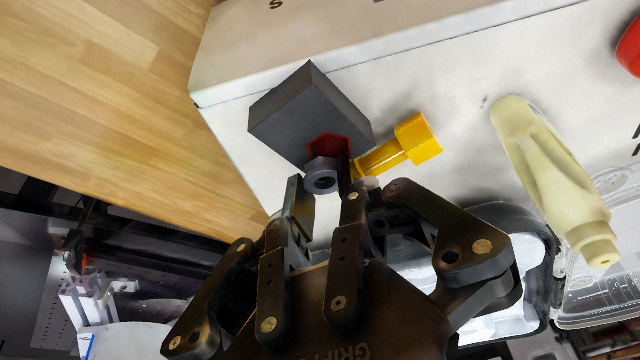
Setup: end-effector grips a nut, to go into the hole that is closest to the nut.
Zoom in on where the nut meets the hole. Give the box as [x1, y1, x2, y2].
[290, 100, 400, 210]
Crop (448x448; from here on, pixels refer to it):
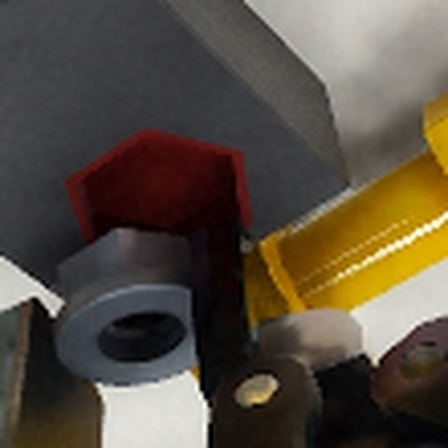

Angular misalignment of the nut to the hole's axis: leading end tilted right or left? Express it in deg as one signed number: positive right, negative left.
-4

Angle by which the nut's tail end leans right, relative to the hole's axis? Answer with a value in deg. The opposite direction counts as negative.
4

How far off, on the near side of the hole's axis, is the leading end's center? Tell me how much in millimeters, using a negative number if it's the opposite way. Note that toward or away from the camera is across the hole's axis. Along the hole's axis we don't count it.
-8.9

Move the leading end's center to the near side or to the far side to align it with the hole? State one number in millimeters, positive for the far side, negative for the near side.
-8.9

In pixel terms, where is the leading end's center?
(127, 271)

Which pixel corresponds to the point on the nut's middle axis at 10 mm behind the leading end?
(139, 328)

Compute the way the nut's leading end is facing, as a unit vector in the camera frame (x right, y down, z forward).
[-0.16, -0.80, 0.57]

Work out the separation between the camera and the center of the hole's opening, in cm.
20.3 cm

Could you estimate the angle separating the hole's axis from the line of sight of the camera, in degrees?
45

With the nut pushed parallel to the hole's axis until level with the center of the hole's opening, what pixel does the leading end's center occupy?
(125, 251)

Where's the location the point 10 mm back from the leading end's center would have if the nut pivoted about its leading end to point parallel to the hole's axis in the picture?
(133, 324)
